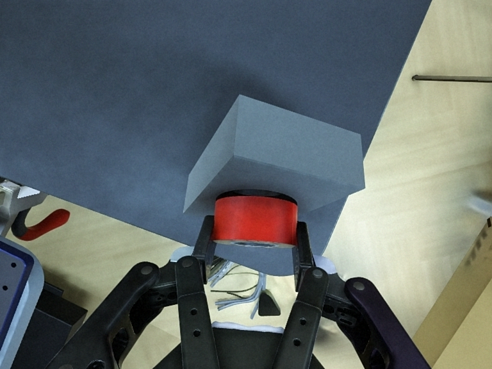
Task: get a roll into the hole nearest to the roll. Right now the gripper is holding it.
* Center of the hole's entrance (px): [256, 203]
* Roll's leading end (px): [256, 205]
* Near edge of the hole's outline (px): [257, 189]
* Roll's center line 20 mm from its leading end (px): [254, 237]
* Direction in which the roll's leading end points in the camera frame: [0.06, -0.96, 0.27]
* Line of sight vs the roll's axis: 78 degrees
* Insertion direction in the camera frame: [0.07, -0.93, 0.37]
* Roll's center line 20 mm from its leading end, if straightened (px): [254, 236]
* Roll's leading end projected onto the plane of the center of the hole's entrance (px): [256, 201]
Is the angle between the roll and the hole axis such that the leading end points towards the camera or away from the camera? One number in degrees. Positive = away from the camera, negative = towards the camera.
-6
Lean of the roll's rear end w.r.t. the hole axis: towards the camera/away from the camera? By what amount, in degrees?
Away, 6 degrees
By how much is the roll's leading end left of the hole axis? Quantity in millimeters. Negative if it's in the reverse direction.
0.0
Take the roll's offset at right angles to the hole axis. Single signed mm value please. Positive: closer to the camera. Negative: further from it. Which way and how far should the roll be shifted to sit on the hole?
-5.2
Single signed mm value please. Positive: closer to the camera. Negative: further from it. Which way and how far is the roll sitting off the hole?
5.2
